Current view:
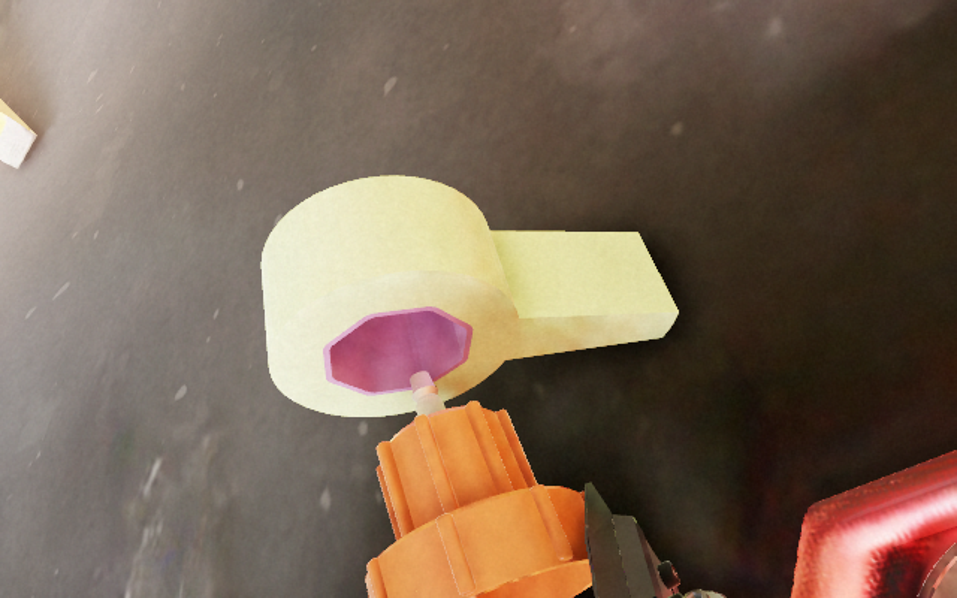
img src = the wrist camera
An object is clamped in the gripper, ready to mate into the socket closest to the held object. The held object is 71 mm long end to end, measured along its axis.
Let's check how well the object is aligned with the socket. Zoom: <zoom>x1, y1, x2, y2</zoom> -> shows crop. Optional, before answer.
<zoom>210, 198, 610, 598</zoom>
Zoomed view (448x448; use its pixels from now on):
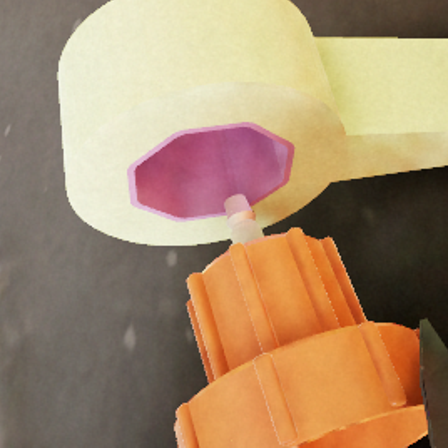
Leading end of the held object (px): (234, 200)
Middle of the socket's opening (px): (212, 175)
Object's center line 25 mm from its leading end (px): (263, 281)
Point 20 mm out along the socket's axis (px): (225, 240)
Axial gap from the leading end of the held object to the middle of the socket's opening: 4.8 mm
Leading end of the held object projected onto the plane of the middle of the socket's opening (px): (231, 186)
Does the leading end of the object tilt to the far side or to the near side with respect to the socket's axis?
Near side
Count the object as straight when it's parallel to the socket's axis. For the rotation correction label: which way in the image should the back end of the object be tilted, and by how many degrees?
Left, 6°
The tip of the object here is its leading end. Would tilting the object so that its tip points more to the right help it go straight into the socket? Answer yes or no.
yes
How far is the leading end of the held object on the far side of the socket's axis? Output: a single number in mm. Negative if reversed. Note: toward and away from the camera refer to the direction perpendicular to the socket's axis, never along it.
7.4
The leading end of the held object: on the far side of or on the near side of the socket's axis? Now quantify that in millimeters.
7.4 mm to the far side
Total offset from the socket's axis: 8.6 mm
